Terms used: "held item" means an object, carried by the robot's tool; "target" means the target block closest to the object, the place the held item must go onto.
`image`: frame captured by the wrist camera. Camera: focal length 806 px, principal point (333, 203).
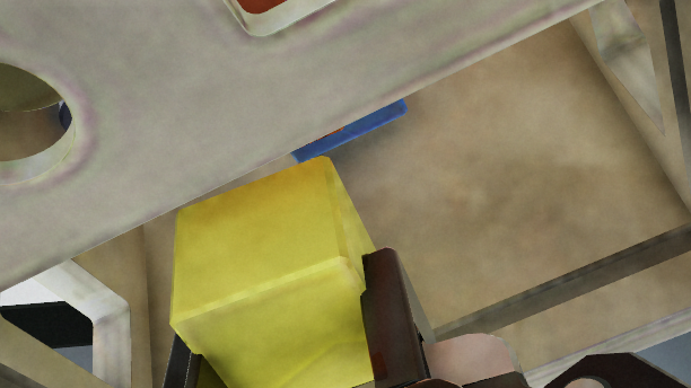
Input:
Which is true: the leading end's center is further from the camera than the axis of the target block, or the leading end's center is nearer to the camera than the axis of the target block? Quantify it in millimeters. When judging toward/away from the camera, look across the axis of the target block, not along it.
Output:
3 mm nearer
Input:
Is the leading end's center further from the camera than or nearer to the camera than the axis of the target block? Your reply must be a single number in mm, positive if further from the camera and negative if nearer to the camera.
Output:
-3
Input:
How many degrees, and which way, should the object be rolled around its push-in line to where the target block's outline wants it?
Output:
4.5° counterclockwise.
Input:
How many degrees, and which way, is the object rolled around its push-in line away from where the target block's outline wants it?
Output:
4.5° clockwise.
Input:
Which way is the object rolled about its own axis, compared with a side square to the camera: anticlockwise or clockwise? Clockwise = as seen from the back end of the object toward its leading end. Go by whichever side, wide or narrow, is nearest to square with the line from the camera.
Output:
anticlockwise
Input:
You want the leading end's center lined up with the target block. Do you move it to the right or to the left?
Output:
right
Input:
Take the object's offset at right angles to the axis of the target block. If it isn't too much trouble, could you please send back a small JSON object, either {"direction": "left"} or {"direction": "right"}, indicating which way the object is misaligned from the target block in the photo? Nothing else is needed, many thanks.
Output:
{"direction": "left"}
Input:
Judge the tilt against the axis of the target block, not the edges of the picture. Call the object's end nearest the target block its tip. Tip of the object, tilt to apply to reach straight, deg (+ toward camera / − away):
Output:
11.0°
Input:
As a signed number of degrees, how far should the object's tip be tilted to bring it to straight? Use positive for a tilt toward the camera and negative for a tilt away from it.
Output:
+11.0°
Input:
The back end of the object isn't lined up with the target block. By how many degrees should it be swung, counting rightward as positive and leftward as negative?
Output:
+2.8°
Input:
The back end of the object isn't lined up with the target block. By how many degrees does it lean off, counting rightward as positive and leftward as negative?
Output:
-2.8°
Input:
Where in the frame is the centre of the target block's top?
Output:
(329, 102)
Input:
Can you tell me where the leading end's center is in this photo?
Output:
(282, 236)
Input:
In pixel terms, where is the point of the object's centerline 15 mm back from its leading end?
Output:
(288, 292)
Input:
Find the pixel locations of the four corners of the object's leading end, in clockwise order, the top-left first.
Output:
(172, 209), (327, 149), (382, 261), (243, 311)
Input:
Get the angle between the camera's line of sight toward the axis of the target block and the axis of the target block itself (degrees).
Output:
43.3
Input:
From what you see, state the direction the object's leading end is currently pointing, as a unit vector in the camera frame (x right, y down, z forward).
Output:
[-0.11, -0.62, 0.77]
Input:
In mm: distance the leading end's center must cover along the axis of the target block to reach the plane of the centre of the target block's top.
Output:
36 mm
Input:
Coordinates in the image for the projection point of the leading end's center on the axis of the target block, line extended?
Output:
(364, 226)
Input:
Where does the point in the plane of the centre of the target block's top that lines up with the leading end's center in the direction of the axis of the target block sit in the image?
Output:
(257, 109)
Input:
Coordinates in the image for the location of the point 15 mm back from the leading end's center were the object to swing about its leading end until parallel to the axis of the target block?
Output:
(295, 301)
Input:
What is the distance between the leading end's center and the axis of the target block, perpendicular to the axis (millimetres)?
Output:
16
